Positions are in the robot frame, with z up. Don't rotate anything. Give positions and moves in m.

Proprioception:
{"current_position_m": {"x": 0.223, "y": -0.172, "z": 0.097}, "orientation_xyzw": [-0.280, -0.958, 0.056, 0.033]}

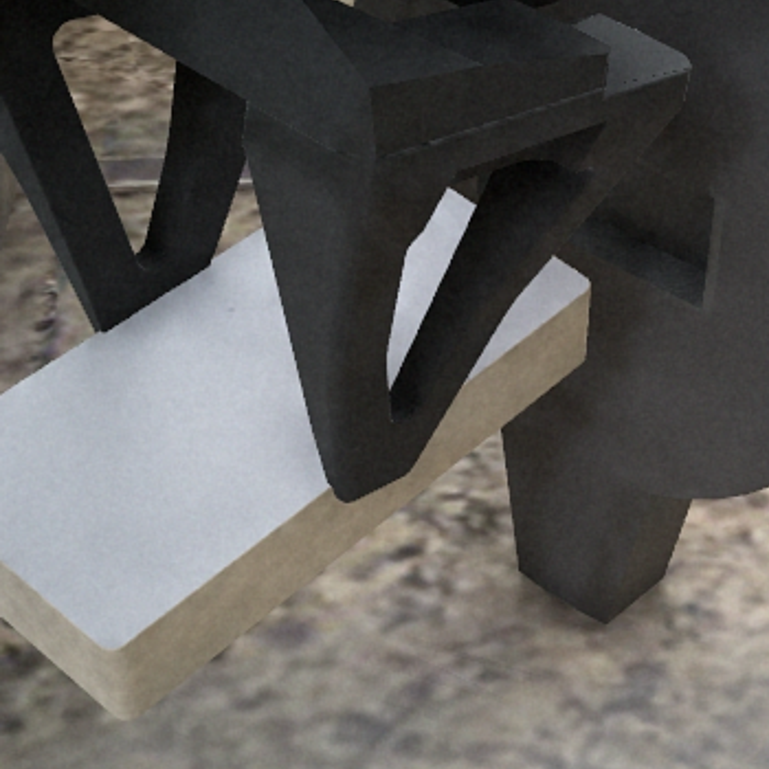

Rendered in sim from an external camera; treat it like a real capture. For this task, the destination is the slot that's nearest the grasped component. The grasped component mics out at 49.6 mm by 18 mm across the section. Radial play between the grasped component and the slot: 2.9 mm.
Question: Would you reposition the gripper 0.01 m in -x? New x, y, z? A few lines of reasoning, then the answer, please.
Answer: Now at {"x": 0.223, "y": -0.172, "z": 0.097}
Move by {"x": -0.010, "y": 0.000, "z": 0.000}
x: 0.223 - 0.010 = 0.213
y: -0.172 + 0.000 = -0.172
z: 0.097 + 0.000 = 0.097
Answer: {"x": 0.213, "y": -0.172, "z": 0.097}
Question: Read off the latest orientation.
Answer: [-0.280, -0.958, 0.056, 0.033]
